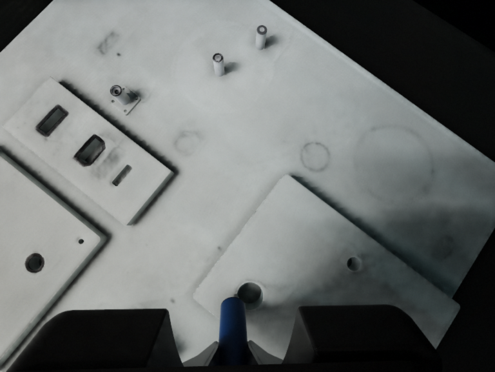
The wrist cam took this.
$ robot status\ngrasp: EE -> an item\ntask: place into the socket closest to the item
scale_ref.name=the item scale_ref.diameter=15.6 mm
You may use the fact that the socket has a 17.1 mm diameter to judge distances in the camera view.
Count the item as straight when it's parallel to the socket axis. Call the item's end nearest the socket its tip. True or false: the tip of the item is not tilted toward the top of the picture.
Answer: False
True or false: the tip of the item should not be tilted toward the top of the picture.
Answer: True
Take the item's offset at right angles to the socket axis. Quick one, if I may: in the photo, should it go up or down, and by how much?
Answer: Up, 4.8 mm
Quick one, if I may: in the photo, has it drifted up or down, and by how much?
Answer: Down, 4.8 mm
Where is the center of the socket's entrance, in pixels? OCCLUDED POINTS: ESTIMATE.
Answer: (250, 295)
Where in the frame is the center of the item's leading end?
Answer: (232, 306)
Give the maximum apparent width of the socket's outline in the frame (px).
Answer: 27 px
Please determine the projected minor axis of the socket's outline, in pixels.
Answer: 26 px
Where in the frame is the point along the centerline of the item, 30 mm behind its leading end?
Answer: (233, 347)
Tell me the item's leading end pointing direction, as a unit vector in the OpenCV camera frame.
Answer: [-0.06, -0.29, 0.96]
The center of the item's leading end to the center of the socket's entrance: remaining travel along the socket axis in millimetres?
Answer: Unclear when looking along the axis: roughly 0 to 16 mm. A side view would help.
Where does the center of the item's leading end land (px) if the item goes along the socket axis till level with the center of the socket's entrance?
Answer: (233, 303)
